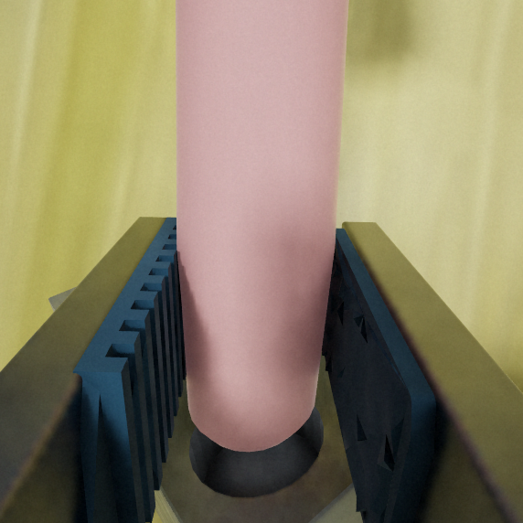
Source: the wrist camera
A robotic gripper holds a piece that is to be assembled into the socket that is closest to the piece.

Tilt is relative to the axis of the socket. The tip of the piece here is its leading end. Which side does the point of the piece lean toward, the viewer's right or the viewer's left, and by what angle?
The viewer's left, 7°

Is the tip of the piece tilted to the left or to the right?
The tip is tilted to the left.

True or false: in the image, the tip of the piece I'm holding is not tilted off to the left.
False

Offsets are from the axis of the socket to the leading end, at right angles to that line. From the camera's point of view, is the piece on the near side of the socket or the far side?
The far side.

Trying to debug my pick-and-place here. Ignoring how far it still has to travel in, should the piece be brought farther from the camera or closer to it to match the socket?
Closer
